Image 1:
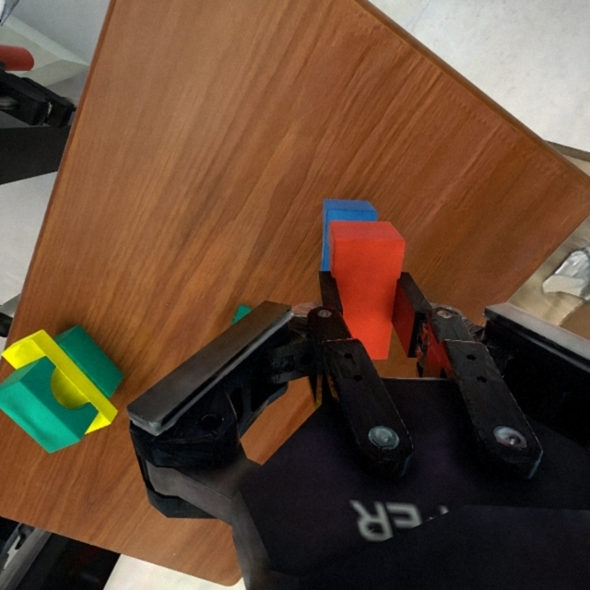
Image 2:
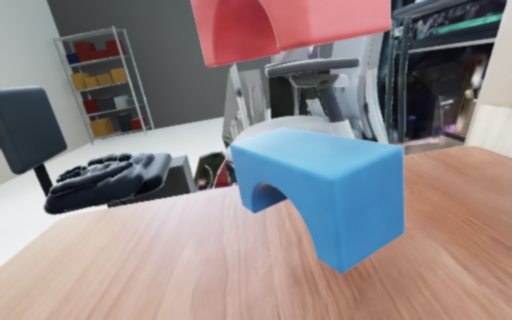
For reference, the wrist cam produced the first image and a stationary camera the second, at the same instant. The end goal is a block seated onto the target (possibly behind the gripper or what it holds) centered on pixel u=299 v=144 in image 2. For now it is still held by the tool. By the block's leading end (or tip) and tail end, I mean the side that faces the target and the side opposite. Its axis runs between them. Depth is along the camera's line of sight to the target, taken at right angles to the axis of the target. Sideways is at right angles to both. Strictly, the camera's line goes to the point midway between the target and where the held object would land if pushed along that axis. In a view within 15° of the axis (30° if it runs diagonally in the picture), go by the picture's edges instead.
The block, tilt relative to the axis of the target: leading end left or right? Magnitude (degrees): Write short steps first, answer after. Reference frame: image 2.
Leading end at x=280, y=53
10 mm back along its center line: x=275, y=19
If it were straight, that would be at x=276, y=19
The difference has a component of 0.2 px left
At about 3.23 px/mm, that's 0.2 / 3.23 = 0.1 mm
Its tail end leans asin(0.1 / 10) = 1° that way, so its leading end points right
So: 1° right

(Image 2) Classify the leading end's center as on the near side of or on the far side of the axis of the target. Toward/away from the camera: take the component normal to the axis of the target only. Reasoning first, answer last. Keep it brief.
Image 2: leading end at x=280, y=53, target at x=299, y=144
Image 1: leading end at x=354, y=278, target at x=347, y=261
Let g be the gap along the axis, d the offset away from image 2's camera, and s the offset to the right in image 2
s ≈ -2.1 mm
In image 2 it looks 30.2 mm out along the axis: 0.96 g + 0.28 d = 30.2
In image 1 it looks 0.3 mm across the axis (right is positive): 0.87 d + 0.5 s = 0.3
Solving: g = 31.0 mm, d = 1.6 mm
So: Far side
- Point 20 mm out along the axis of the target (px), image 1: x=352, y=274
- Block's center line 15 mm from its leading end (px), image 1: x=358, y=290
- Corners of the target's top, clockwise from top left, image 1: x=326, y=209, x=378, y=211, x=365, y=306, x=319, y=305
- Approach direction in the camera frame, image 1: [0.00, -0.44, 0.90]
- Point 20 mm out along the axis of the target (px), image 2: x=292, y=86
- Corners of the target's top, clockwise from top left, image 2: x=227, y=143, x=283, y=126, x=406, y=144, x=331, y=178
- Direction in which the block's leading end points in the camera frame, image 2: [0.18, 0.93, 0.32]
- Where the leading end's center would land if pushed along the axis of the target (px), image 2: x=293, y=143
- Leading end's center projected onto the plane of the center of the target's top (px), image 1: x=346, y=257

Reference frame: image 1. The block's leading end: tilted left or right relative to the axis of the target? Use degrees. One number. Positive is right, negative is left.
1
